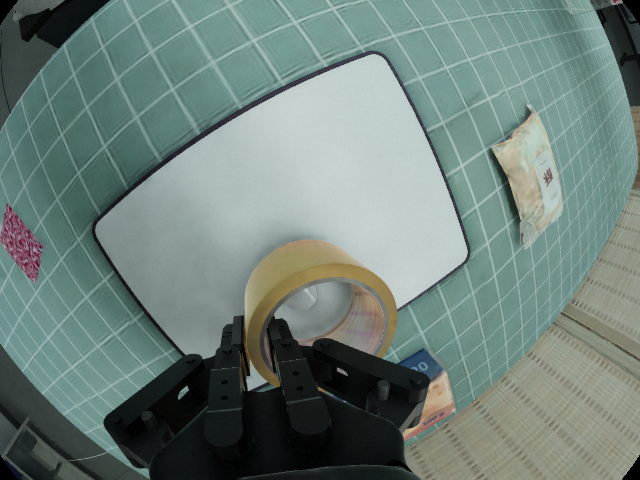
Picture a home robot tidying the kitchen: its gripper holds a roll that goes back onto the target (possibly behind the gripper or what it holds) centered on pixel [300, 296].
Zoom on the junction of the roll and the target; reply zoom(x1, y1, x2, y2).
zoom(230, 200, 400, 370)
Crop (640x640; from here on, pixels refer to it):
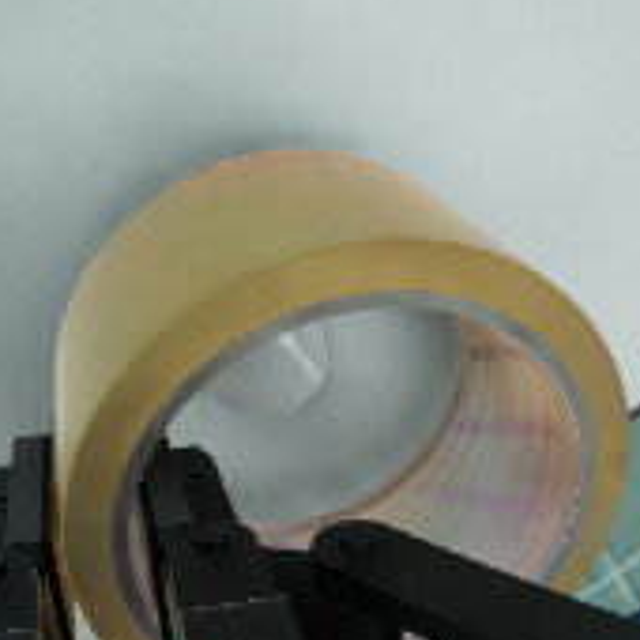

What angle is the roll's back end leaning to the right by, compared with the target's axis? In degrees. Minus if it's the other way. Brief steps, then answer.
Leading end at (288, 372)
50 mm back along its center line: (357, 504)
If it were straight, that would be at (329, 506)
The difference has a component of 27.7 px to the right
At about 6.19 px/mm, that's 27.7 / 6.19 = 4.5 mm
Its back end leans asin(4.5 / 50) = 5° that way, so its leading end points to the left
Answer: 5
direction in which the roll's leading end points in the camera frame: [-0.27, -0.23, 0.93]
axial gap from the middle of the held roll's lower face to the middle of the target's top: 8.1 mm
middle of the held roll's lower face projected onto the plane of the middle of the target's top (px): (283, 355)
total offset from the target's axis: 4.2 mm
